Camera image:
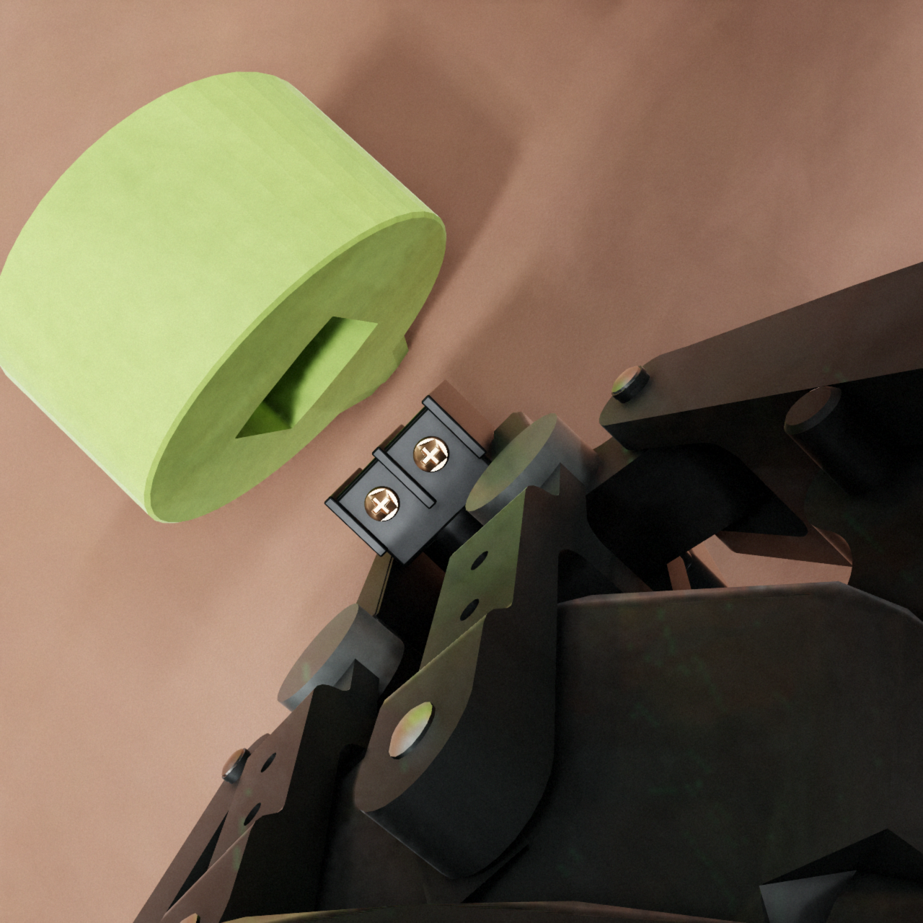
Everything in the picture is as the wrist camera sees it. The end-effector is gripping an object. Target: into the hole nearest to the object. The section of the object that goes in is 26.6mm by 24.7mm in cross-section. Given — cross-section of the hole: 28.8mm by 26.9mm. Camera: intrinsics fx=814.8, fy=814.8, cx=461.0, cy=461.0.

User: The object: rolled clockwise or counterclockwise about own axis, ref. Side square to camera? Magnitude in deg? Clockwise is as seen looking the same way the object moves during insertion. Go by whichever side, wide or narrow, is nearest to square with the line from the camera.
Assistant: Counterclockwise, 15 degrees
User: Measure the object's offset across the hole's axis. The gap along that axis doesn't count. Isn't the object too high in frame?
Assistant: Yes
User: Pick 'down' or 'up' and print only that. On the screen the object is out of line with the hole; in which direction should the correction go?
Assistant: down
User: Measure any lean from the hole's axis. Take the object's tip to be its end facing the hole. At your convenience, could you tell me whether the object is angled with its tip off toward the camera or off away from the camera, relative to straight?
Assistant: Toward
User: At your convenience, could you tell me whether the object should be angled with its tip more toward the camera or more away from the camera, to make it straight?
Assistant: Away
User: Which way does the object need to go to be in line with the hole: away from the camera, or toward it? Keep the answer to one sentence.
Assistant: It needs to go away from the camera.
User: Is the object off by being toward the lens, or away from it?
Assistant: Toward the lens, 5.2 mm.
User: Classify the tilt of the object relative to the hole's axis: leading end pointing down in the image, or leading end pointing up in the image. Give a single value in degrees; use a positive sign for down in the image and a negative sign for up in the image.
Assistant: -1
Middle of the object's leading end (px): [387, 437]
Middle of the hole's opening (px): [310, 377]
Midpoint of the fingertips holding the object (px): [487, 517]
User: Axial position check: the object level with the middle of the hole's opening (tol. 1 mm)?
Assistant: No
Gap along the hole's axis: 19.5 mm
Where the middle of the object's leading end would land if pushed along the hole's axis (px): [310, 365]
